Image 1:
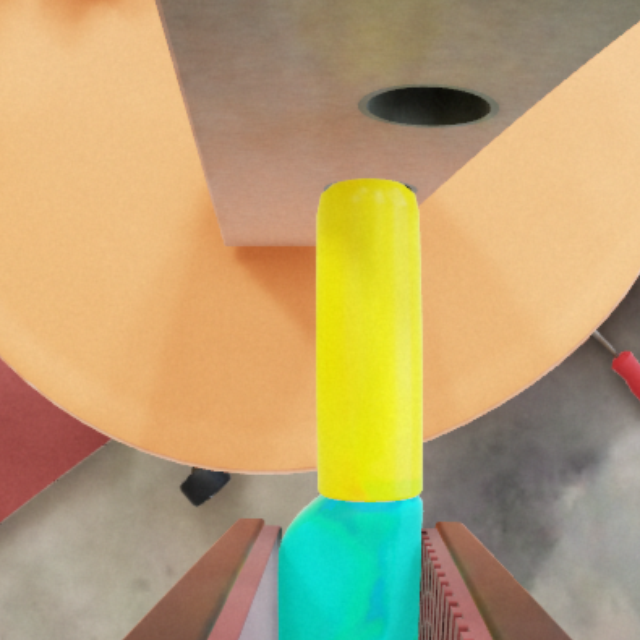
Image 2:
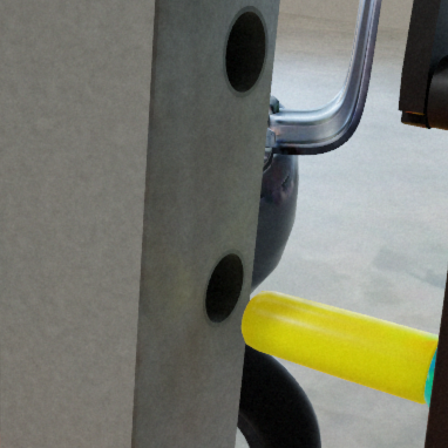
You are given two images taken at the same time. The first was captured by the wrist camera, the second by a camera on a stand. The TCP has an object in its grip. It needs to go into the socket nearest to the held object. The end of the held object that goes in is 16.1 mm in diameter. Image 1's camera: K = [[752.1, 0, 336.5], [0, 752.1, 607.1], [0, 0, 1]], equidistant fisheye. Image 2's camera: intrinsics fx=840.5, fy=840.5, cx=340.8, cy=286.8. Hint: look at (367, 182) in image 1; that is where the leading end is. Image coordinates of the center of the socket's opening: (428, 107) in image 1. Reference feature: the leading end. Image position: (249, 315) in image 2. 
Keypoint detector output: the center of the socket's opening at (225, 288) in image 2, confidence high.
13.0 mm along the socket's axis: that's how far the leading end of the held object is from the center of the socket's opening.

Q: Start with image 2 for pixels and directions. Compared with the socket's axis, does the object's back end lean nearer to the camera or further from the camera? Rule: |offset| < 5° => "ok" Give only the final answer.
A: ok
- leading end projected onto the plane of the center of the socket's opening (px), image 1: (368, 106)
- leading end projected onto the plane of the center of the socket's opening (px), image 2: (206, 302)
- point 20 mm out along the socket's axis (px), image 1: (428, 227)
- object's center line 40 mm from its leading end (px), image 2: (398, 359)
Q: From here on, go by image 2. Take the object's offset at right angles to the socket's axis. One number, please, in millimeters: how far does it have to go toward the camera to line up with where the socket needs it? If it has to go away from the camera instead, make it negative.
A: -8 mm
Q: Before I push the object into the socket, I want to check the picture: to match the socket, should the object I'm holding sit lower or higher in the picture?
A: higher
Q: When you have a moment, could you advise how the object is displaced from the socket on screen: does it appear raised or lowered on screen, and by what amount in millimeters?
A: Lowered, 5 mm
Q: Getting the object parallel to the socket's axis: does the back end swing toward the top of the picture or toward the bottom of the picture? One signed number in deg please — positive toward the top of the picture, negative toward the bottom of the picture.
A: 0.0
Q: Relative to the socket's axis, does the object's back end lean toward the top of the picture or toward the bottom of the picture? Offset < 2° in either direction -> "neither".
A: neither
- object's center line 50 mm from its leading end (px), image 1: (370, 497)
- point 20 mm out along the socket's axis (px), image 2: (291, 307)
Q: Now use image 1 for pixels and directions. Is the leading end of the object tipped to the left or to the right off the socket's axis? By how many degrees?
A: left, 1.0°
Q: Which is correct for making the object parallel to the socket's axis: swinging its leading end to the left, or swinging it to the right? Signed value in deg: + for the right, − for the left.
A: 1.0
